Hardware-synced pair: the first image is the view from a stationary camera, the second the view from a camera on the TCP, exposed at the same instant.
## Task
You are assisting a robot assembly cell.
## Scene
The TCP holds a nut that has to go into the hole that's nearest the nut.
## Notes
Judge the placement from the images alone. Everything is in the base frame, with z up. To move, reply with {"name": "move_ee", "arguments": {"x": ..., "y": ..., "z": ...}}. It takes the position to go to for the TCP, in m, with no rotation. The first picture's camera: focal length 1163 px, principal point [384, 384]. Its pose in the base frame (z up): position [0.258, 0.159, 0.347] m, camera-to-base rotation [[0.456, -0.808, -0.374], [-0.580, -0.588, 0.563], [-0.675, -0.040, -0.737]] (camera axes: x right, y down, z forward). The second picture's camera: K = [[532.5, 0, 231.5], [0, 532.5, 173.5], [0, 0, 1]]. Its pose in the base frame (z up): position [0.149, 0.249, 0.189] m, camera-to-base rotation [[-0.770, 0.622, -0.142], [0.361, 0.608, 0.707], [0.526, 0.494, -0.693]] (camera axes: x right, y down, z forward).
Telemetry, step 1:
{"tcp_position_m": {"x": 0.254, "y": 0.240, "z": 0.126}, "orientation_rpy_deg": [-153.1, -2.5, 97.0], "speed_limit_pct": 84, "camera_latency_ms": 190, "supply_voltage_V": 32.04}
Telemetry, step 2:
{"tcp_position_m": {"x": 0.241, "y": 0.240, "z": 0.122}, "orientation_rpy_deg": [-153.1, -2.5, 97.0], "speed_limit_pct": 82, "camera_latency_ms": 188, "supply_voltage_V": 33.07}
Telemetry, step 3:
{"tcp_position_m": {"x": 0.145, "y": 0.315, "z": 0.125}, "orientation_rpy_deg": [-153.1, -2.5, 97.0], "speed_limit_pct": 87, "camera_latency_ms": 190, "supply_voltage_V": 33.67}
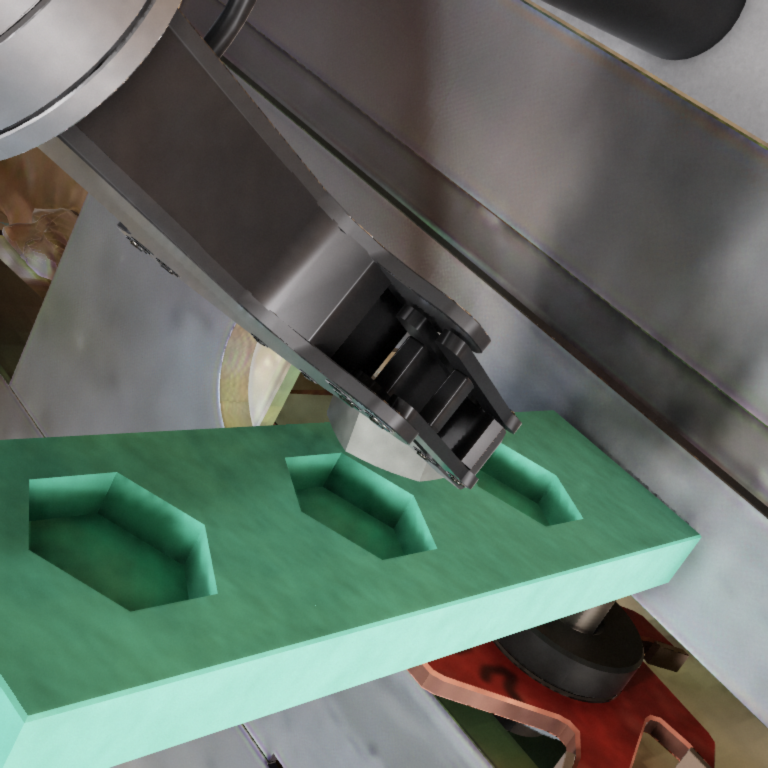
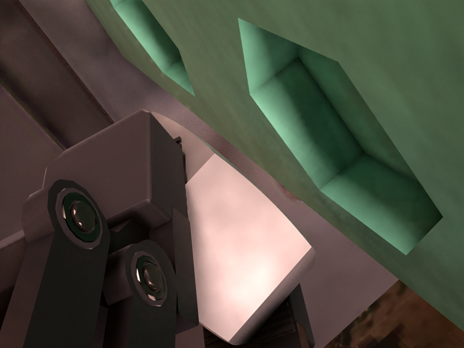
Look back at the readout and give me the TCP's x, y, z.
{"x": 0.145, "y": 0.315, "z": 0.125}
